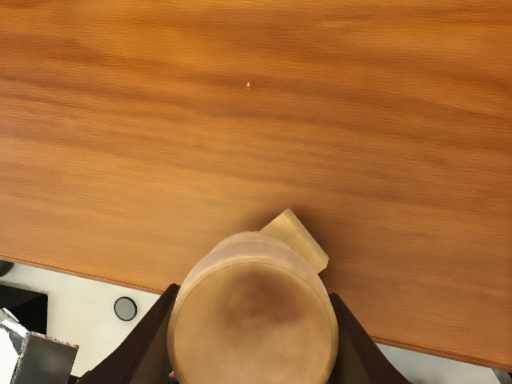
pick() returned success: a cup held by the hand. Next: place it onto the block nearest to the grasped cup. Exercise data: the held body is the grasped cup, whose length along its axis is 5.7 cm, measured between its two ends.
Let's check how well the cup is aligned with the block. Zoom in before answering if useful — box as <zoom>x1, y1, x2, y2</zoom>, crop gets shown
<zoom>90, 134, 340, 384</zoom>
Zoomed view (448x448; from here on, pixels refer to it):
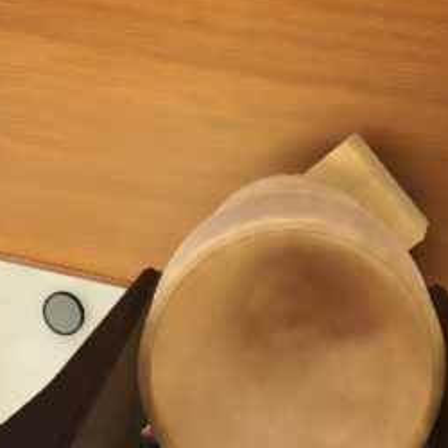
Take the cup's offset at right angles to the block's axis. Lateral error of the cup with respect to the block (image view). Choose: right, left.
Left
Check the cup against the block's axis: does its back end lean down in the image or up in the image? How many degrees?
Up, 1°
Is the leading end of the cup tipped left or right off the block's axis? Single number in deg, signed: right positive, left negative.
-15
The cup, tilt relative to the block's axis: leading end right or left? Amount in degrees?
Left, 15°
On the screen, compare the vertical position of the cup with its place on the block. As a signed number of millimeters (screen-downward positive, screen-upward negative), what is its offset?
+7.5 mm
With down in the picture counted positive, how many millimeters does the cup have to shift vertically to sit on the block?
-7.5 mm
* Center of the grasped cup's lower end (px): x=290, y=263
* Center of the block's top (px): x=337, y=225
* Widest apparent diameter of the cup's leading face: 182 px
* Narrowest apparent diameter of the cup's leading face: 177 px
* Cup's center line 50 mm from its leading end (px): x=291, y=353
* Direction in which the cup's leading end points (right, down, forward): [-0.02, -0.07, 1.00]
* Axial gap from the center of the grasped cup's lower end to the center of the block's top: 7.2 mm
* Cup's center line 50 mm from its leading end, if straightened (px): x=211, y=354
